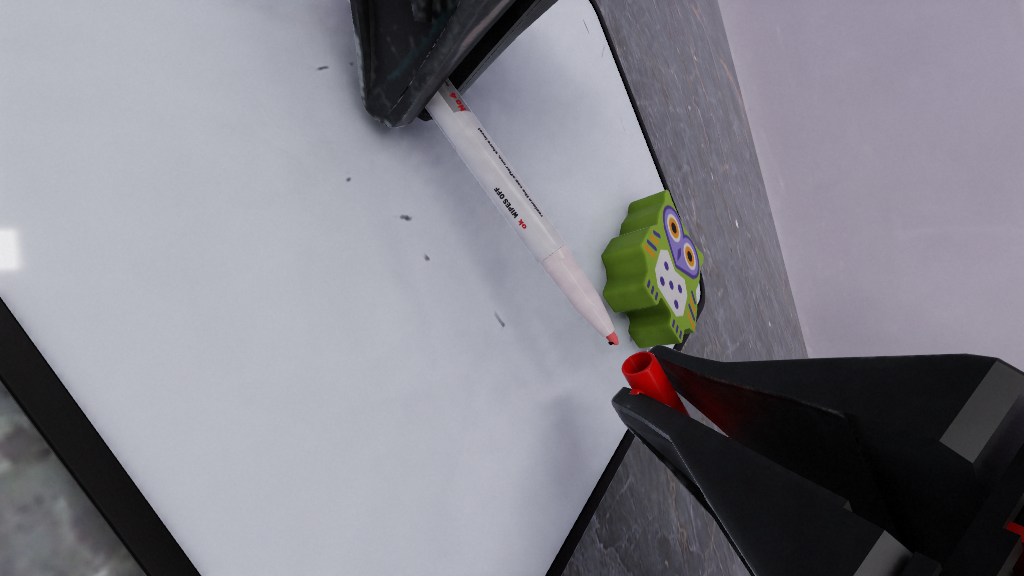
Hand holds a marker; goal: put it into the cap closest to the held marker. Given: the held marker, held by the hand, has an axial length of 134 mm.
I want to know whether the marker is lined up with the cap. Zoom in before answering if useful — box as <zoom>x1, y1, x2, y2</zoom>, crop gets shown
<zoom>540, 280, 680, 420</zoom>
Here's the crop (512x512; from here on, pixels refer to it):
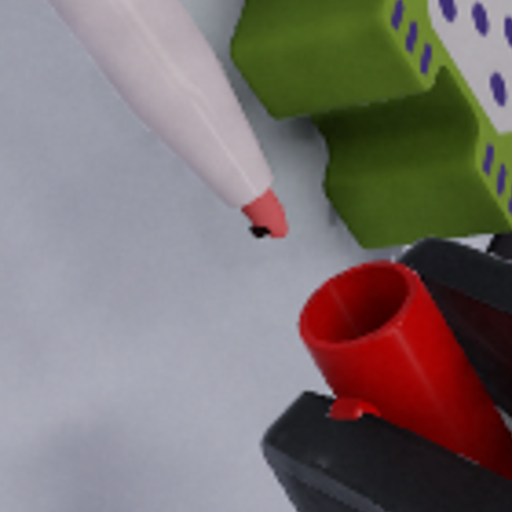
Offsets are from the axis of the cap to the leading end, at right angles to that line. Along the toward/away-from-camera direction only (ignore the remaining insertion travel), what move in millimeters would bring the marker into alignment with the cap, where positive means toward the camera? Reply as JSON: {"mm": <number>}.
{"mm": 1.4}
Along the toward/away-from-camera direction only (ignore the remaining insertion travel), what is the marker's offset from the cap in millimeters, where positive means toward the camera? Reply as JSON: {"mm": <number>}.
{"mm": -1.4}
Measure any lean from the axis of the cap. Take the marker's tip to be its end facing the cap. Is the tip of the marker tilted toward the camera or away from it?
toward
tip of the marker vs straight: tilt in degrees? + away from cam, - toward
-16°
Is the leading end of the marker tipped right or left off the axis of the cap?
right
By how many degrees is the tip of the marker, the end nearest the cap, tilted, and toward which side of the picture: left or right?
5° to the right
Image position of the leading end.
(281, 237)
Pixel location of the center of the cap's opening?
(356, 304)
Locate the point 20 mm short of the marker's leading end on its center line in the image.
(135, 34)
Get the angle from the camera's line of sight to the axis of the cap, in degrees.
56 degrees
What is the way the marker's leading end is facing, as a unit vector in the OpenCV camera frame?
[0.59, 0.81, 0.04]
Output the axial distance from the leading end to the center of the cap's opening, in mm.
7.8 mm
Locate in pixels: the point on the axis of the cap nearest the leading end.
(313, 230)
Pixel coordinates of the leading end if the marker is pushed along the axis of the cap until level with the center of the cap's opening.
(325, 309)
